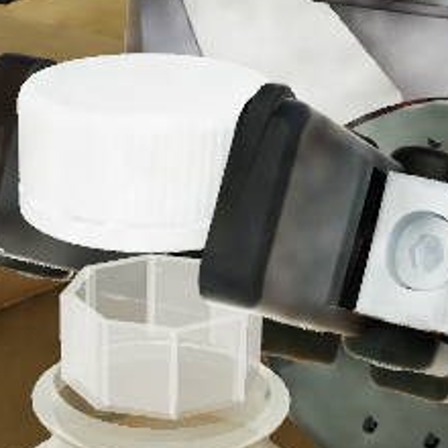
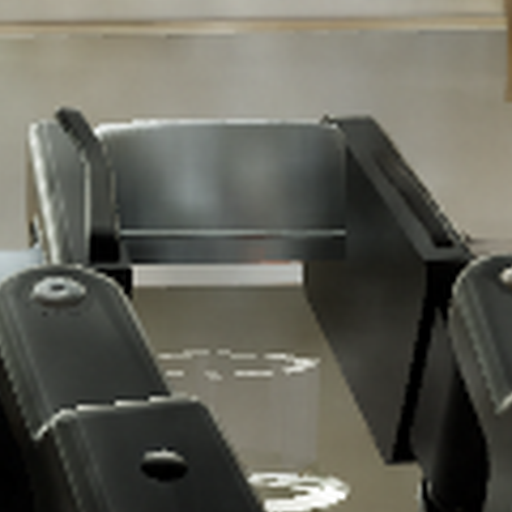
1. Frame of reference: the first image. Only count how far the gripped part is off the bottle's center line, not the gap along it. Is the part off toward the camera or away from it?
toward
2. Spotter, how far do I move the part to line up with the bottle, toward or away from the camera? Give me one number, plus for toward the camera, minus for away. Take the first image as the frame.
-1.2 mm
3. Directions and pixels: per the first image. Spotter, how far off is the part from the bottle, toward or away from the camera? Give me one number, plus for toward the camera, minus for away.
+1.2 mm
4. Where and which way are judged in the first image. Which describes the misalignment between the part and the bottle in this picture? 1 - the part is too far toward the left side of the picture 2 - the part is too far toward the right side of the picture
1
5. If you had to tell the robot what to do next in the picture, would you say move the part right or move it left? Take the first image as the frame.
I'd say move it right.
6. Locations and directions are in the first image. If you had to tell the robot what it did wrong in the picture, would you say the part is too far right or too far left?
I'd say it's too far left.
